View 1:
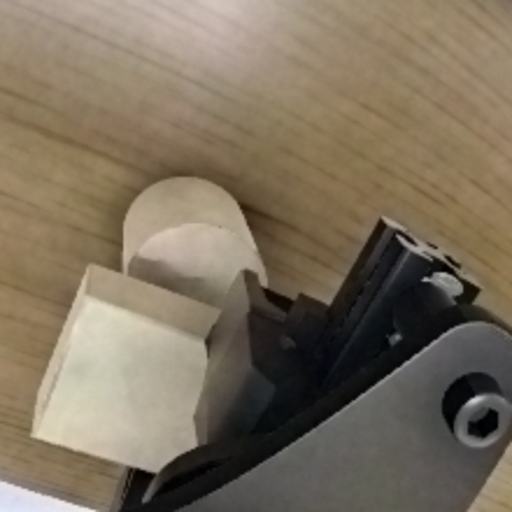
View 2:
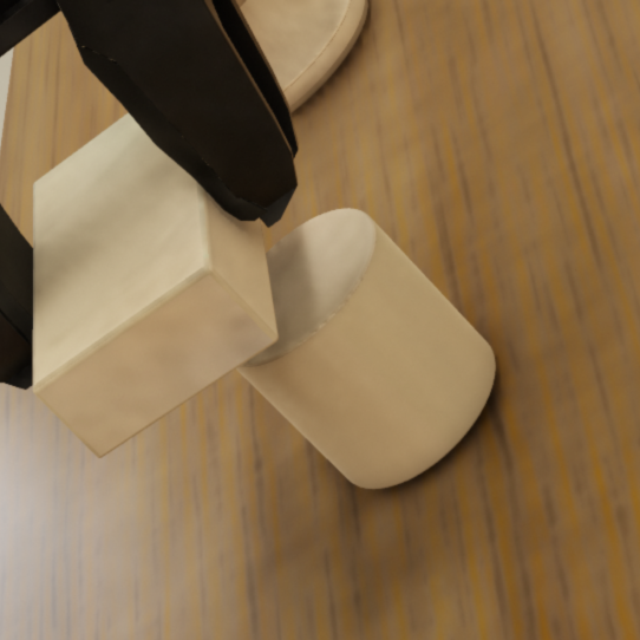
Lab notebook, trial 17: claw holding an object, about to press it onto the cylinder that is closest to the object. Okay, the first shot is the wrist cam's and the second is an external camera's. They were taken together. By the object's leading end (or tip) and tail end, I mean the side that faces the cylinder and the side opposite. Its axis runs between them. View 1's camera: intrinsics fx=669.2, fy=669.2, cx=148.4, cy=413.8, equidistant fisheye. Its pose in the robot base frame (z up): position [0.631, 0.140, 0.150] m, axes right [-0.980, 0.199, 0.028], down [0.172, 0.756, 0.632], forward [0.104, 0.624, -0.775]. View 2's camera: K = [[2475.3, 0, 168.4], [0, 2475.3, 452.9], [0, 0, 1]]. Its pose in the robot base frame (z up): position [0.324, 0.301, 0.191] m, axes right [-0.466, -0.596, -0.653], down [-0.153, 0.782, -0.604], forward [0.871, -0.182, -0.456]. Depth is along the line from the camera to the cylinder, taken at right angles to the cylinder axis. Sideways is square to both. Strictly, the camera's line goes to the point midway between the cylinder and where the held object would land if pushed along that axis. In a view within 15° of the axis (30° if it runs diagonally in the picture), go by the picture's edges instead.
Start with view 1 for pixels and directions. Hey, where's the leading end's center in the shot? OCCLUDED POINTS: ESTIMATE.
(210, 380)
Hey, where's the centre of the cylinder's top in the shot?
(196, 290)
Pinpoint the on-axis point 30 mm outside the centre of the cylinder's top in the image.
(211, 377)
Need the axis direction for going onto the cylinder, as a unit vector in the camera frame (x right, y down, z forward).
[-0.03, -0.63, 0.77]
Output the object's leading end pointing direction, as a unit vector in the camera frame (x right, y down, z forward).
[-0.02, -0.59, 0.81]
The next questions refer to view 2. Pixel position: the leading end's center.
(178, 289)
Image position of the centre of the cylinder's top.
(295, 285)
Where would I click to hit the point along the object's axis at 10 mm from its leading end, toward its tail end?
(133, 240)
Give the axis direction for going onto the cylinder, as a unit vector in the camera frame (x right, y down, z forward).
[0.65, 0.60, 0.46]
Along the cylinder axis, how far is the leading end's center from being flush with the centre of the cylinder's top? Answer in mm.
14.2 mm
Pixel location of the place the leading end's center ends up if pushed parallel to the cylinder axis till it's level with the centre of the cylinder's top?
(242, 351)
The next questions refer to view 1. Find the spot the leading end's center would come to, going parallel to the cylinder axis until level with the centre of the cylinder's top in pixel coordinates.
(203, 341)
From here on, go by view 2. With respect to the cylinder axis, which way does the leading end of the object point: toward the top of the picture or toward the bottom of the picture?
Down
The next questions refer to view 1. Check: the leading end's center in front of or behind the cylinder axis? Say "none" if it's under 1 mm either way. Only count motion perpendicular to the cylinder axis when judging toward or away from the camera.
Behind
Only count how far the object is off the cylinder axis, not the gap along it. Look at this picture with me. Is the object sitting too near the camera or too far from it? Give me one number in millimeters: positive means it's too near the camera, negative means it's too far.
-12.5 mm
